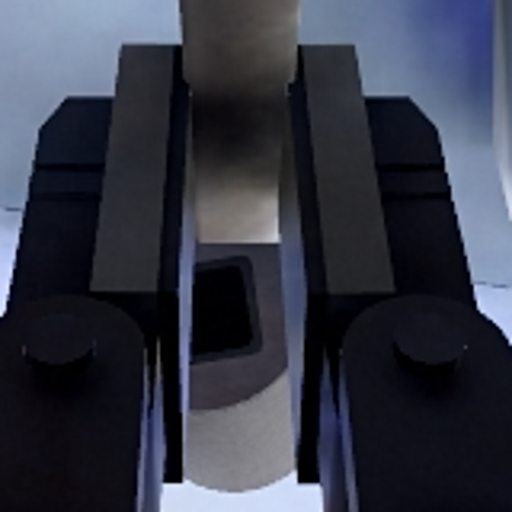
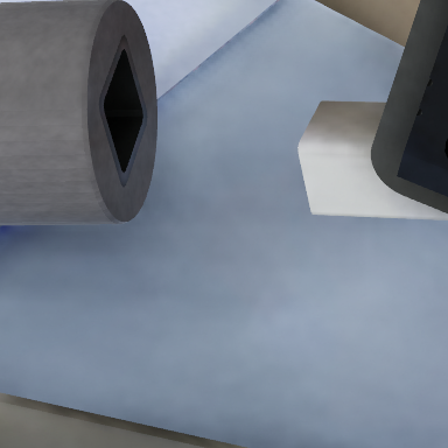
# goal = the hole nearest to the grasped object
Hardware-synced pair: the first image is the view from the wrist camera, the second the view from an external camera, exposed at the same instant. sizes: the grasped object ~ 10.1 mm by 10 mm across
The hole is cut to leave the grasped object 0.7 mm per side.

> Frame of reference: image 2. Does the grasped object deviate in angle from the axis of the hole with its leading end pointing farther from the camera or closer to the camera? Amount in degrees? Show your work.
Leading end at (317, 157)
10 mm back along its center line: (399, 160)
If it were straight, that would be at (402, 155)
The difference has a component of 1.9 px closer to the camera
At about 1.76 px/mm, that's 1.9 / 1.76 = 1.1 mm
Its back end leans asin(1.1 / 10) = 6° that way, so its leading end points farther from the camera
Answer: Farther, 6°

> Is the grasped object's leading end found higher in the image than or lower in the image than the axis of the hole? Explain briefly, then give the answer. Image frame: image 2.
Leading end at (317, 157), hole at (123, 110)
Gap along the axis ≈ 25.2 mm
Pushed straight in, it lands at (111, 160)
Its miss has a component of 49.8 px down in the image
Scale that way ≈ 8.35 px/mm
Offset = 49.8 / 8.35 = 6.0 mm
Answer: Lower

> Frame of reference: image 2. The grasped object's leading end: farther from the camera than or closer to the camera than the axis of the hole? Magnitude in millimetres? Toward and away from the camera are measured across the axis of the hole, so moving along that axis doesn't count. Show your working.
Image 2: leading end at (317, 157), hole at (123, 110)
Image 1: leading end at (239, 202), hole at (203, 311)
Let g be the gap along the axis, d the offset away from image 2's camera, and s the offset downward in image 2
s ≈ 6.0 mm
In image 2 it looks 22.3 mm out along the axis: 0.95 g + 0.32 d = 22.3
In image 1 it looks 7.8 mm across the axis (right is positive): -0.61 d + 0.79 s = 7.8
Solving: g = 25.2 mm, d = -5.0 mm
Answer: Closer, 5.0 mm

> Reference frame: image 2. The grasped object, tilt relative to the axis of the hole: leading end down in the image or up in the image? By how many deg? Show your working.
Leading end at (317, 157)
10 mm back along its center line: (399, 160)
If it were straight, that would be at (402, 155)
The difference has a component of 4.1 px down in the image
At about 8.76 px/mm, that's 4.1 / 8.76 = 0.5 mm
Its back end leans asin(0.5 / 10) = 3° that way, so its leading end points up in the image
Answer: Up, 3°

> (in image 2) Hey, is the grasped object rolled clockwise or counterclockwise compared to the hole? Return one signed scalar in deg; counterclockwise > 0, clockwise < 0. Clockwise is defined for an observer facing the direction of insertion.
-6

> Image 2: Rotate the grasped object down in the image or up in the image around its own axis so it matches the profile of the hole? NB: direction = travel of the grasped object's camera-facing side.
Down
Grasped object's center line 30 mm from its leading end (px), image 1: (239, 58)
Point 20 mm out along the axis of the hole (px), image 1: (179, 243)
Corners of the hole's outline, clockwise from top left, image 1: (156, 278), (241, 264), (253, 345), (164, 359)
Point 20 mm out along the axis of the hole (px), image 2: (284, 107)
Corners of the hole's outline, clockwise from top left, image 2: (124, 44), (144, 116), (123, 177), (102, 104)
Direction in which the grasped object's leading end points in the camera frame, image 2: [-0.93, -0.01, 0.38]
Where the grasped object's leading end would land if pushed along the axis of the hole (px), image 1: (262, 292)
